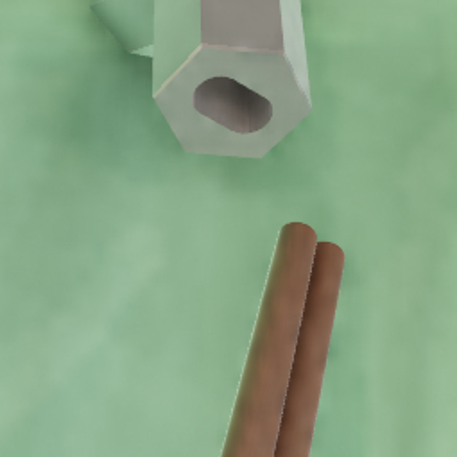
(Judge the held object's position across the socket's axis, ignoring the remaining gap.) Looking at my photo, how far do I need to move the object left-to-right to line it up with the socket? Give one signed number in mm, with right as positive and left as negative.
-8 mm
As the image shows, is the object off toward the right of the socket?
Yes
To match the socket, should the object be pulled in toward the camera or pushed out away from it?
Pushed out
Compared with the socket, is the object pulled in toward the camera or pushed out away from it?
Pulled in
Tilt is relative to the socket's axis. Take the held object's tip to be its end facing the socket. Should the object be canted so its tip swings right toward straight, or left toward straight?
Left
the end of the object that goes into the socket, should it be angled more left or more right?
left
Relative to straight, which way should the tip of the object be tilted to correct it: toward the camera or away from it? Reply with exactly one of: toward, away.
away
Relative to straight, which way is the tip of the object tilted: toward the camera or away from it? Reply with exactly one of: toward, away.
toward
